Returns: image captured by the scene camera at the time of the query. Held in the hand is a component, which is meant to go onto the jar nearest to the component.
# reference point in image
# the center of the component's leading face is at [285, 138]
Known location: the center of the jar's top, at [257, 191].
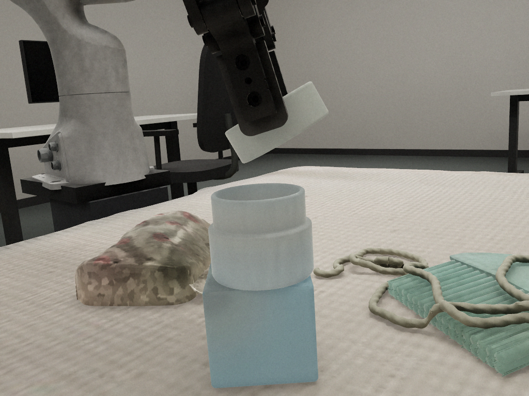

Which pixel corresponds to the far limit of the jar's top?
[258, 183]

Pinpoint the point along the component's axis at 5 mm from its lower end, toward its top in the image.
[280, 129]

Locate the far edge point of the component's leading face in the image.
[284, 135]

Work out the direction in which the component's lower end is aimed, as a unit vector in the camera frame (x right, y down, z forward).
[0.51, 0.85, 0.14]

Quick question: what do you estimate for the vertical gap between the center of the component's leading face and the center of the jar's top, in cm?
2.29 cm

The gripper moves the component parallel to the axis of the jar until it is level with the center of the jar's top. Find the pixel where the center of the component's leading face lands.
[288, 183]

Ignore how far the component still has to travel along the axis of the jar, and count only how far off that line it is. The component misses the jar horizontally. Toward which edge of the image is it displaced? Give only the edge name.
right

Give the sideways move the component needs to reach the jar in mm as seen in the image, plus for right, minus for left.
-15.3 mm

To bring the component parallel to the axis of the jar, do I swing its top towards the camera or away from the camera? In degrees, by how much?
Towards, 2 deg

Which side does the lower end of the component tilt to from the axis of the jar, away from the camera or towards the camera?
Towards

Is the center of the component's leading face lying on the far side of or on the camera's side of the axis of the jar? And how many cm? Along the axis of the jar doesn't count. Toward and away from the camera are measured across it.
Unclear from this view: somewhere between 1.40 cm to the far side and 2.50 cm to the far side. I'd look again from closer, or from another side.
